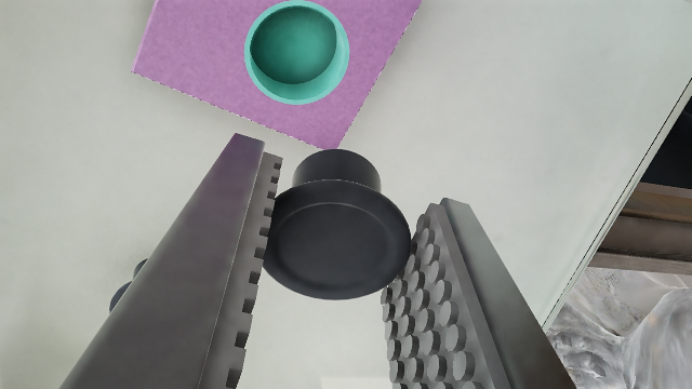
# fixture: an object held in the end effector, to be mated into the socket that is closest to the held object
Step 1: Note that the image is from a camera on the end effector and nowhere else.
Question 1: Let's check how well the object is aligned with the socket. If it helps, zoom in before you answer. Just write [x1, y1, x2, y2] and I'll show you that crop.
[100, 0, 470, 370]
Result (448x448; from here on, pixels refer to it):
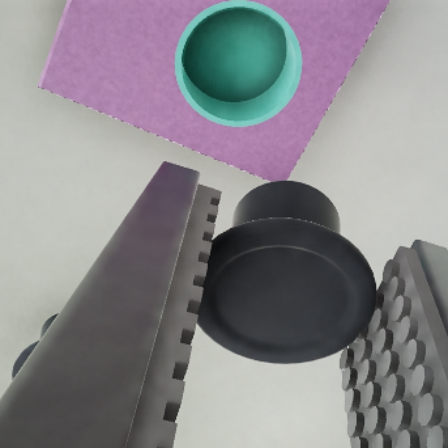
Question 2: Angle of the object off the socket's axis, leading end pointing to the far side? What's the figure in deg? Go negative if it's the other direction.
-2
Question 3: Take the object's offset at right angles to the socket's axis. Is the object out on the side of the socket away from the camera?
Yes
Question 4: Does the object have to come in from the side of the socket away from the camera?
Yes
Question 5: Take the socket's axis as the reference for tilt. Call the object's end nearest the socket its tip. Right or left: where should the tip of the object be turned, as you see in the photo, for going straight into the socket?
left
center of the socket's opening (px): (239, 66)
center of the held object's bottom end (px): (286, 224)
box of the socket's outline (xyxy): [181, 7, 295, 121]
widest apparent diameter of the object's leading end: 108 px
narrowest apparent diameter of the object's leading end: 86 px
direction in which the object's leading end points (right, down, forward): [0.02, -0.62, 0.79]
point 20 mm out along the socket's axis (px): (252, 107)
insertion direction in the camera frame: [-0.18, -0.53, 0.83]
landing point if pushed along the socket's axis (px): (259, 140)
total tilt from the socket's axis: 13 degrees
